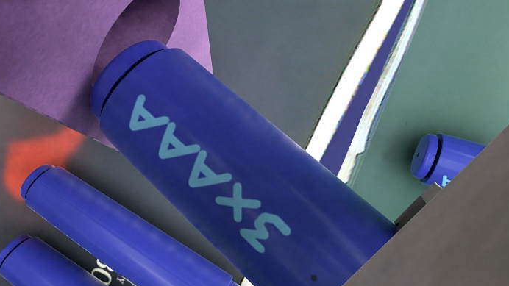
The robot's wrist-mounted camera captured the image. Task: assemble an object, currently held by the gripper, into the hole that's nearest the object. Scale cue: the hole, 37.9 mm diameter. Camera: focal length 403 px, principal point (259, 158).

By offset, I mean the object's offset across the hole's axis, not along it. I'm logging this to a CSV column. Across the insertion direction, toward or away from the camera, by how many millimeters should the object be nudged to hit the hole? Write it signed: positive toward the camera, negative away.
-1.0

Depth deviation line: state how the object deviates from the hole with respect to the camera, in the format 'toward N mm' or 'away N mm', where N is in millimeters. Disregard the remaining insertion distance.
toward 1.0 mm

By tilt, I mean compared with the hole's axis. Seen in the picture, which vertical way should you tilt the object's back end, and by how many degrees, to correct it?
Up, 7°

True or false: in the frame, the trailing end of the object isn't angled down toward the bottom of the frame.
False

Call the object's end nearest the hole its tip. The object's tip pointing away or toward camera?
away

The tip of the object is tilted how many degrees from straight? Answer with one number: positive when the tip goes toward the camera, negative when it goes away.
-5°

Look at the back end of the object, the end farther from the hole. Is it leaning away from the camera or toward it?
Toward it

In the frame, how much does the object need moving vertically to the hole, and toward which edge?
9.5 mm, toward the top edge

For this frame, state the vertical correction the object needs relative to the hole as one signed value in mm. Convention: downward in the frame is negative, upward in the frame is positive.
+9.5 mm

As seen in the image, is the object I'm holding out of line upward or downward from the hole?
downward
